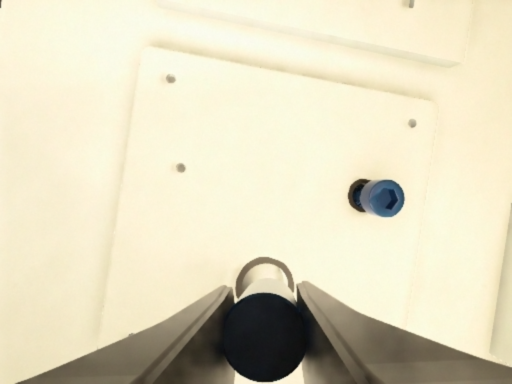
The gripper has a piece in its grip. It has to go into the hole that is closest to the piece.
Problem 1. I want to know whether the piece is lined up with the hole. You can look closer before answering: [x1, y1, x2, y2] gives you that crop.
[160, 154, 390, 384]
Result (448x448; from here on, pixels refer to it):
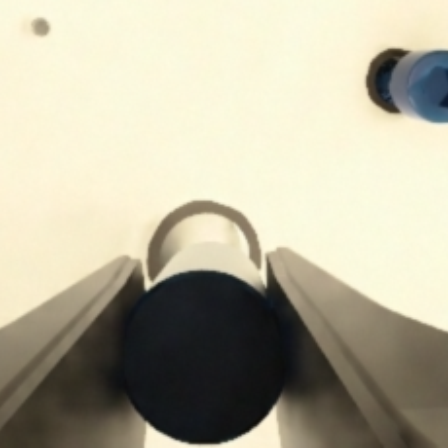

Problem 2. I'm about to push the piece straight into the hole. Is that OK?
Not yet. Tilt the piece's back end 12 degrees to the right and 9 degrees toward the bottom of the picture, pivoting on its leading end. Shift the piece 5.0 mm to the right and 2.2 mm toward the bottom of the picture. Then slide it straight in.

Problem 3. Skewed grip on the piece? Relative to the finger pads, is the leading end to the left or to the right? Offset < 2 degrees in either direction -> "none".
none
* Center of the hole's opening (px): (205, 259)
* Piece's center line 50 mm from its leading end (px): (202, 357)
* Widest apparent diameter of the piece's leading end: 110 px
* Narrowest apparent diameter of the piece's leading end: 106 px
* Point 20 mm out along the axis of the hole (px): (227, 288)
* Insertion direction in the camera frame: [-0.16, -0.03, 0.99]
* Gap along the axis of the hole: 31.8 mm
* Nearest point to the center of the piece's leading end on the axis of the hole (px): (244, 308)
